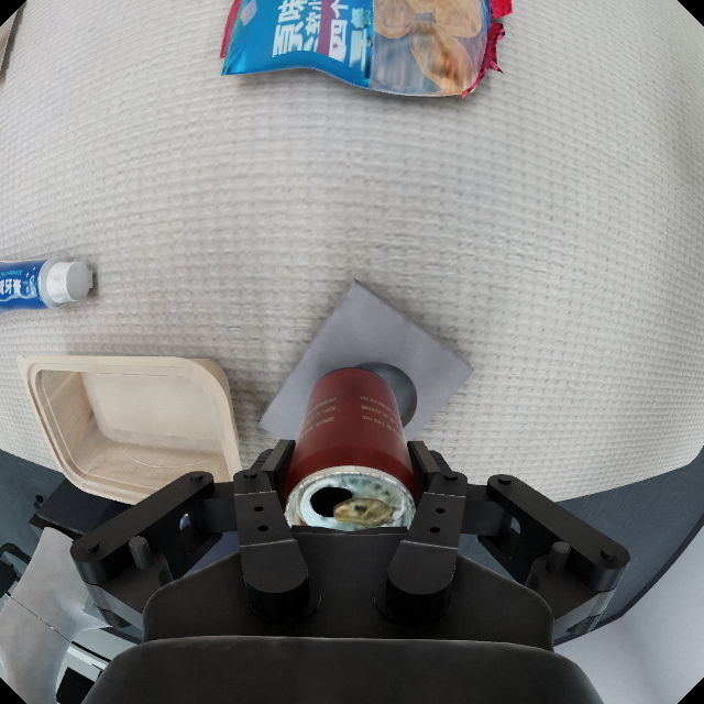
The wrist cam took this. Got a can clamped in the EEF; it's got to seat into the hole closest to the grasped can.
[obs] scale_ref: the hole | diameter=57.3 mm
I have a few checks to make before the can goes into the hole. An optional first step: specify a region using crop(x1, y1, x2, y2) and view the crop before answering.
crop(180, 250, 520, 590)
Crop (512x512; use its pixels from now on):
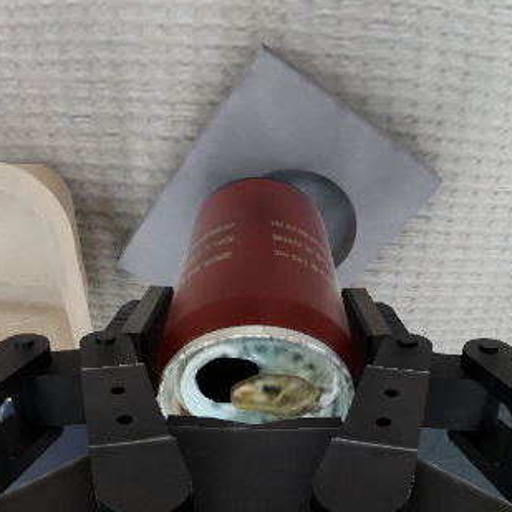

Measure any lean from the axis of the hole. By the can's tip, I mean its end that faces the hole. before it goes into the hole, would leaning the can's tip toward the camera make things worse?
no

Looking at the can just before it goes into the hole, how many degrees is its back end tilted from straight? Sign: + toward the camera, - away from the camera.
+2°

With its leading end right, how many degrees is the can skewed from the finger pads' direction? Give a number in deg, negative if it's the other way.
0

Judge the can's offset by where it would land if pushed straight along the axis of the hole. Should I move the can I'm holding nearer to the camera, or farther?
I should move it farther.

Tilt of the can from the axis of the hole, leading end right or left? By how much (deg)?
1° right
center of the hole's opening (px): (290, 231)
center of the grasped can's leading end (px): (258, 237)
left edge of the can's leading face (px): (192, 241)
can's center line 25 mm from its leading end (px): (257, 271)
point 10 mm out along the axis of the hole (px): (291, 244)
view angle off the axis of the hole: 30°
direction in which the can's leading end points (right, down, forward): [0.01, -0.33, 0.94]
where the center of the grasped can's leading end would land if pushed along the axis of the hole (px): (258, 221)
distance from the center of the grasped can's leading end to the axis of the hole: 15 mm
